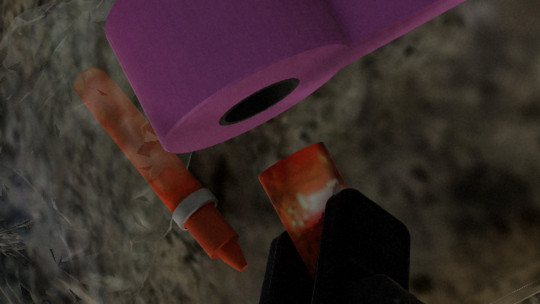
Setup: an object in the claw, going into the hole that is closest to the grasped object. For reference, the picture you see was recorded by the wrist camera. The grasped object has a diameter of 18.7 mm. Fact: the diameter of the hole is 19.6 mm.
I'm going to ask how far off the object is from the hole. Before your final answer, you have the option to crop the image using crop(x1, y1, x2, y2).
crop(150, 50, 360, 260)
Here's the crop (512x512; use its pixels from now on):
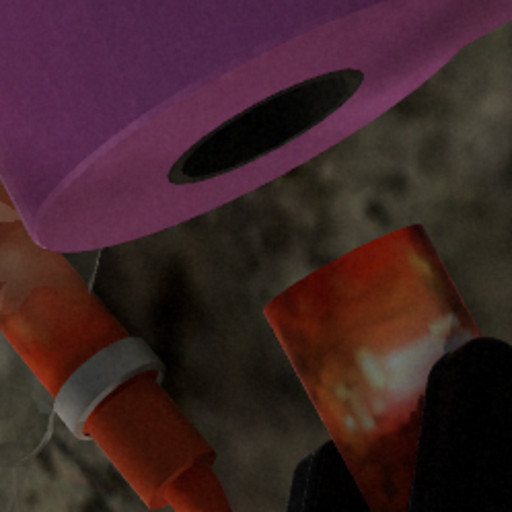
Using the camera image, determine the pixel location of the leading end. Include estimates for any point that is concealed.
(342, 268)
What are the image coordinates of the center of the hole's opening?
(266, 128)
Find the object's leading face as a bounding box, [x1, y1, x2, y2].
[263, 223, 422, 312]
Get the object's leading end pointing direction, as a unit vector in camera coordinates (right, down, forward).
[-0.47, -0.87, 0.15]
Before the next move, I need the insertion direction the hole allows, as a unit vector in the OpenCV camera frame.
[-0.47, -0.87, 0.15]
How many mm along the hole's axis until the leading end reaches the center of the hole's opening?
16.4 mm
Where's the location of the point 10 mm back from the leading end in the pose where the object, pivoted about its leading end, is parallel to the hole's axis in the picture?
(389, 353)
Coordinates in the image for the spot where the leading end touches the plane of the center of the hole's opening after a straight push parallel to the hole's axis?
(268, 133)
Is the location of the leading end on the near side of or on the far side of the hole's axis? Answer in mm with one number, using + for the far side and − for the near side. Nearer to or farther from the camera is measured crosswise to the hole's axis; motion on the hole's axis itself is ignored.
2.5
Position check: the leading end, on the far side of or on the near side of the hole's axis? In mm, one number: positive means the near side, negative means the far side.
-2.5
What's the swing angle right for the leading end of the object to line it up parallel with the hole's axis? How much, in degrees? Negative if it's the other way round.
0
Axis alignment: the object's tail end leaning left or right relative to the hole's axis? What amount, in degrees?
0°
